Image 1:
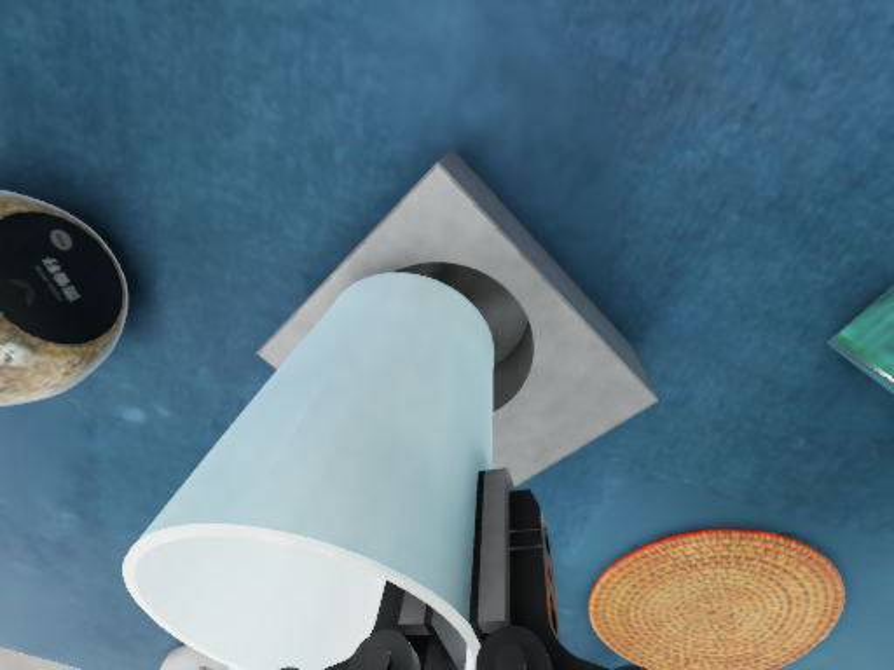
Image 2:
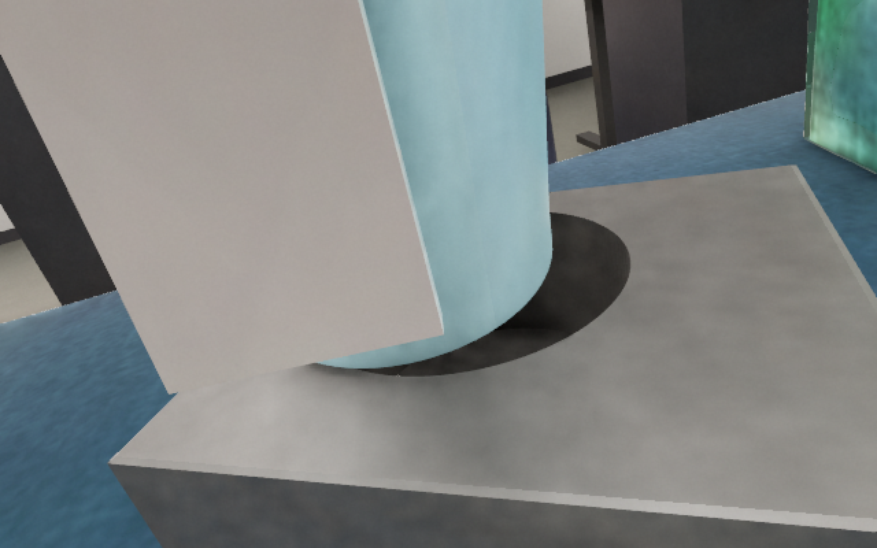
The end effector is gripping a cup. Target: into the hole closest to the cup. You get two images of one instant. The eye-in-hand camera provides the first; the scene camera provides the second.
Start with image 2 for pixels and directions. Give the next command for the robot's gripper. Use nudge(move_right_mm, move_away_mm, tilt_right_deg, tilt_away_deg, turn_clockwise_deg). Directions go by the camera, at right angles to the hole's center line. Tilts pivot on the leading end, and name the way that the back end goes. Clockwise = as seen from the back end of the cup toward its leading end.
nudge(12.5, 0.2, 0, 9, 0)
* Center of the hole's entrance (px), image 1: (441, 349)
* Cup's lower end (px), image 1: (409, 348)
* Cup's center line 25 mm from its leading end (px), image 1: (393, 391)
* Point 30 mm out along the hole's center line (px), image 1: (431, 391)
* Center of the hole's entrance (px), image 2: (464, 276)
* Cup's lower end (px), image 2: (405, 263)
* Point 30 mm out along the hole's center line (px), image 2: (434, 153)
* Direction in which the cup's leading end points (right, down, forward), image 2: [0.21, 0.80, 0.57]
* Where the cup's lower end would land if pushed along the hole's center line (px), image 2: (413, 290)
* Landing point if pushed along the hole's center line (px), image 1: (412, 339)
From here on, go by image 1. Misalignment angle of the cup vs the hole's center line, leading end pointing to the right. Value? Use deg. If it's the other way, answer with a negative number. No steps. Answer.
1
